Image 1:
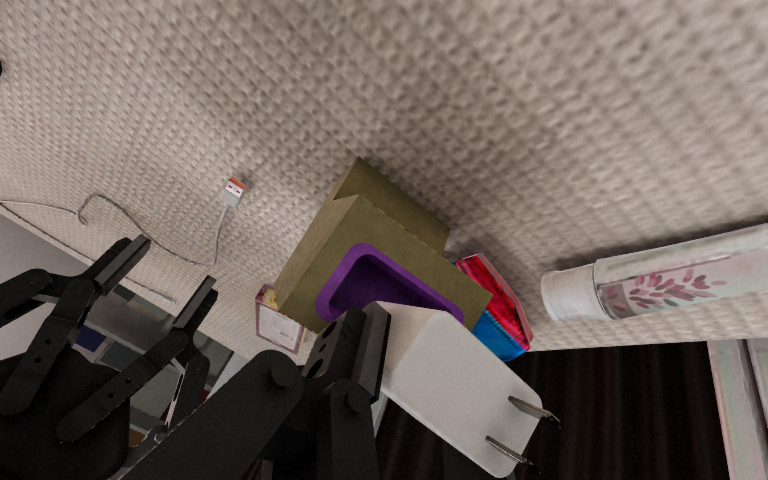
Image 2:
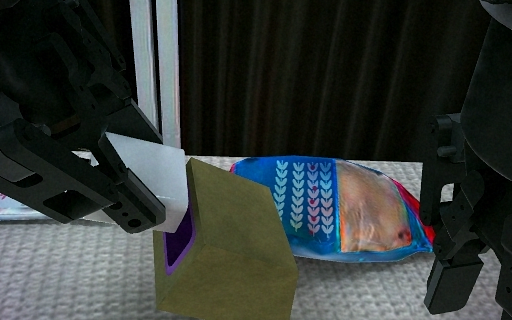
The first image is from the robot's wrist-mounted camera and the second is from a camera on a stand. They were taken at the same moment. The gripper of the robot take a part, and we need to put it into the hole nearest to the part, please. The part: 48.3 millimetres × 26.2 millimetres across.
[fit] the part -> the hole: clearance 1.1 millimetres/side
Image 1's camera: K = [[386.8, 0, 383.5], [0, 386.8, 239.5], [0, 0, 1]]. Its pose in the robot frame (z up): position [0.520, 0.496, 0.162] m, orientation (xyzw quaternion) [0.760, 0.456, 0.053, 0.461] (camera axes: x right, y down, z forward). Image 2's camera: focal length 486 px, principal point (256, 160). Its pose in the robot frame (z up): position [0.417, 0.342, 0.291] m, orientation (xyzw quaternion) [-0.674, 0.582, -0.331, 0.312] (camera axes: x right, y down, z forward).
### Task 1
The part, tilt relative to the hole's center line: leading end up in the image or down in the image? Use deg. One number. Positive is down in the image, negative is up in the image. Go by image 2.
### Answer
-8
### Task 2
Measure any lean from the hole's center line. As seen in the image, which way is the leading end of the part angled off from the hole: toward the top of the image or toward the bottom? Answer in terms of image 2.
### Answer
top
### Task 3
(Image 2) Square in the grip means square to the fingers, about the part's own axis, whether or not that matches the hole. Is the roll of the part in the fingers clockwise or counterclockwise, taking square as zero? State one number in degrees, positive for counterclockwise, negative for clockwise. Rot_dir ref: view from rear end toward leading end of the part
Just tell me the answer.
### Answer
0
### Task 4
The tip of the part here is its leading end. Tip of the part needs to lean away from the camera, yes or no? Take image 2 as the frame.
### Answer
Yes
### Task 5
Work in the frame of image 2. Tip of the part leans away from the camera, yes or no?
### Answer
No
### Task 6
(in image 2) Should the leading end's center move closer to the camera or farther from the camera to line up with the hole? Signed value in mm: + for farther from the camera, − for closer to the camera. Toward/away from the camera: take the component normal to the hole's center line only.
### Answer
0
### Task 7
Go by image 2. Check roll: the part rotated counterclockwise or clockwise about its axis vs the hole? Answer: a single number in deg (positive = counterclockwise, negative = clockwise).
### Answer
-7
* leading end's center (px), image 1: (398, 360)
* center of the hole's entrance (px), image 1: (394, 312)
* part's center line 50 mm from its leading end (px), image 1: (475, 396)
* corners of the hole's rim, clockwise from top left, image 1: (364, 248), (458, 314), (422, 372), (322, 310)
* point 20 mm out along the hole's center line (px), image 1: (412, 325)
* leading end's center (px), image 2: (179, 189)
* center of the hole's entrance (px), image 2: (177, 221)
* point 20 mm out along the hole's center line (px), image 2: (145, 211)
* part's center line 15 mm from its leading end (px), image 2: (153, 185)
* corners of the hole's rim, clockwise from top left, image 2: (185, 177), (193, 236), (168, 270), (163, 209)
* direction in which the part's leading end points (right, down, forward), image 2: [0.89, 0.21, 0.40]
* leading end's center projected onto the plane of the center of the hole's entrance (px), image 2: (187, 192)
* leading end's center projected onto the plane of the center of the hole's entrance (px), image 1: (394, 355)
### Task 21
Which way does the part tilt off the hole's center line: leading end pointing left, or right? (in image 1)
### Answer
left
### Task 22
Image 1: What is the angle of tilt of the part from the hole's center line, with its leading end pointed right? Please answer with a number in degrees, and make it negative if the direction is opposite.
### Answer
-5
